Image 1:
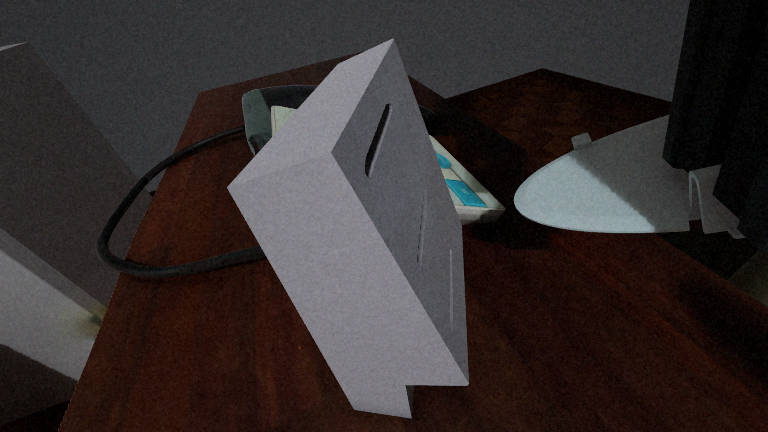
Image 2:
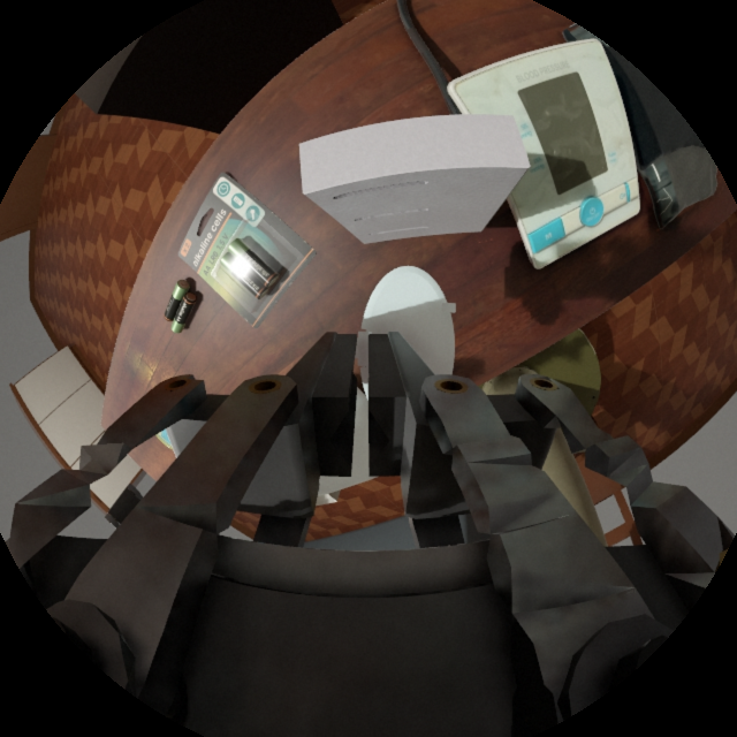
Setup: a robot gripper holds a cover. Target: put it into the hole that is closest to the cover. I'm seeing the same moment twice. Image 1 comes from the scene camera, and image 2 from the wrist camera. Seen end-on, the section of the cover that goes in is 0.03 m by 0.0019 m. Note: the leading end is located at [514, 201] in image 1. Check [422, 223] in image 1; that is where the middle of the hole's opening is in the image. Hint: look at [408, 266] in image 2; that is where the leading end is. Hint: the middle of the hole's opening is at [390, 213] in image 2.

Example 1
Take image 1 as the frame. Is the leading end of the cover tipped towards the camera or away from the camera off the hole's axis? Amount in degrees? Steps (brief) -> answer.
If it were straight, the cover would be seen about 91° from end-on
It's seen about 81° from end-on
Its back end leans 91 - 81 = 10° towards the camera, so its leading end points away from the camera
Answer: Away, 10°
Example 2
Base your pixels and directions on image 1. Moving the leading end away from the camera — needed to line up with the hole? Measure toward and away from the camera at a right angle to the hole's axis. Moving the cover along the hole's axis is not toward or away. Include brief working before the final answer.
Image 1: leading end at [514, 201], hole at [422, 223]
Image 2: leading end at [408, 266], hole at [390, 213]
Let g be the gap along the axis, d the offset away from image 1's camera, and s the offset downward in image 1
s ≈ -1.0 mm
In image 1 it looks 23.2 mm out along the axis: 0.96 g + 0.27 d = 23.2
In image 2 it looks 4.2 mm across the axis (right is positive): 0.81 d - 0.58 s = 4.2
Solving: g = 22.9 mm, d = 4.5 mm
Answer: No
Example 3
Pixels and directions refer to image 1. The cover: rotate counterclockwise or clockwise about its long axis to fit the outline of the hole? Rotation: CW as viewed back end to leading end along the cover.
Counterclockwise
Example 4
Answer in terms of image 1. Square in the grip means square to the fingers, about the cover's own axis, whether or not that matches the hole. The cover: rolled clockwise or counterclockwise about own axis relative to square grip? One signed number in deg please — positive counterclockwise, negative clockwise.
7
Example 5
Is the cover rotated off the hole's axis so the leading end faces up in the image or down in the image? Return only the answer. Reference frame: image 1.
Down
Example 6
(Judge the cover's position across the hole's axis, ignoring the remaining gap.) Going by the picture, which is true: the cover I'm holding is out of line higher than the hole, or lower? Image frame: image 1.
higher
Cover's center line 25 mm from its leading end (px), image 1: [642, 170]
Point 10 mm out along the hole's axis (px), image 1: [460, 216]
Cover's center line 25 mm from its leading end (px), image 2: [407, 326]
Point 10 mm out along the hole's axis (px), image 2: [394, 236]
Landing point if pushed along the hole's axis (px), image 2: [401, 214]
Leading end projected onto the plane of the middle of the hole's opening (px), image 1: [426, 219]
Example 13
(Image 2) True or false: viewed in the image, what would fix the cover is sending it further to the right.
False
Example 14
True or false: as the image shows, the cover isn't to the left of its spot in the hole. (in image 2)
True
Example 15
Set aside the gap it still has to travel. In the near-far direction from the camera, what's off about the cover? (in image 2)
It's too far from the camera.
